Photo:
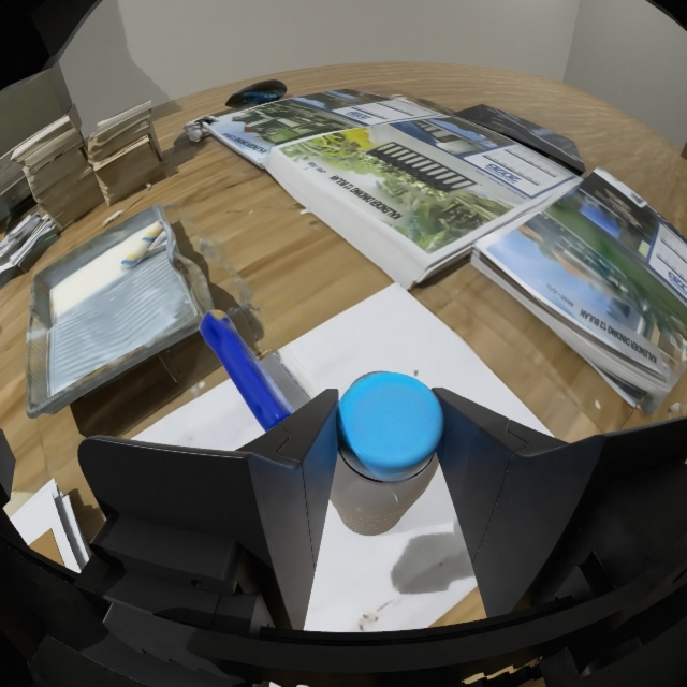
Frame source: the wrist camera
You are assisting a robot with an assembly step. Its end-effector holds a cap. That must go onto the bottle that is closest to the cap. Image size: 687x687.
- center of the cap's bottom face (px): [385, 438]
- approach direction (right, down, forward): [0.01, 0.56, 0.83]
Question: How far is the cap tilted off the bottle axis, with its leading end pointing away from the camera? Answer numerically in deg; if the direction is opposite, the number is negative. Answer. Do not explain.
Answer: -7
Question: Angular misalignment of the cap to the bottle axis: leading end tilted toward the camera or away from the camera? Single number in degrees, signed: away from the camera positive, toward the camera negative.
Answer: -7
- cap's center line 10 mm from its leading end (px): [389, 424]
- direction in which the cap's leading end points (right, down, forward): [0.00, 0.66, 0.75]
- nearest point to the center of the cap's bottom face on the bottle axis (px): [383, 397]
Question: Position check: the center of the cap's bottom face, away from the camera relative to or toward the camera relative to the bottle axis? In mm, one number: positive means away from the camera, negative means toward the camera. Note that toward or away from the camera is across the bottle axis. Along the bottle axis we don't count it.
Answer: -14.1
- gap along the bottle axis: 4.7 mm
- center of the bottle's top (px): [382, 402]
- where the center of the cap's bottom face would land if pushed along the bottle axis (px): [384, 443]
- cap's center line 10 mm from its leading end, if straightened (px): [389, 428]
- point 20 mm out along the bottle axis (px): [387, 375]
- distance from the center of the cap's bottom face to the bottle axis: 14.8 mm
